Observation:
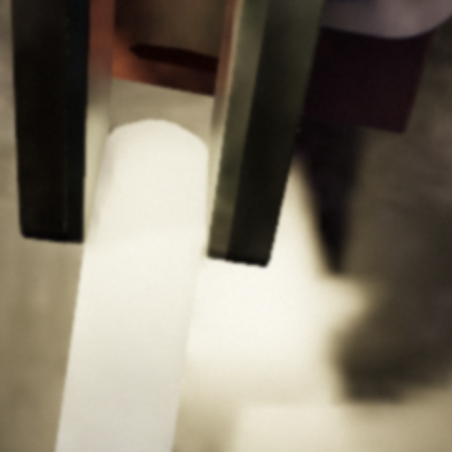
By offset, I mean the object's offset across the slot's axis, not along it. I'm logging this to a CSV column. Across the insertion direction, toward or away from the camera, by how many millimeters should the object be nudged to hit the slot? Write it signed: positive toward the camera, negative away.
4.3
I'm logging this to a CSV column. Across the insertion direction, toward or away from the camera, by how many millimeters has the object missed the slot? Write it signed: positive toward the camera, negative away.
-4.3
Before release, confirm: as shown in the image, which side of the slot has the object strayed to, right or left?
Left
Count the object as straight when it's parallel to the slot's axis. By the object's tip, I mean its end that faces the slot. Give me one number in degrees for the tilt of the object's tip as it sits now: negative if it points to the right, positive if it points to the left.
+5.8°
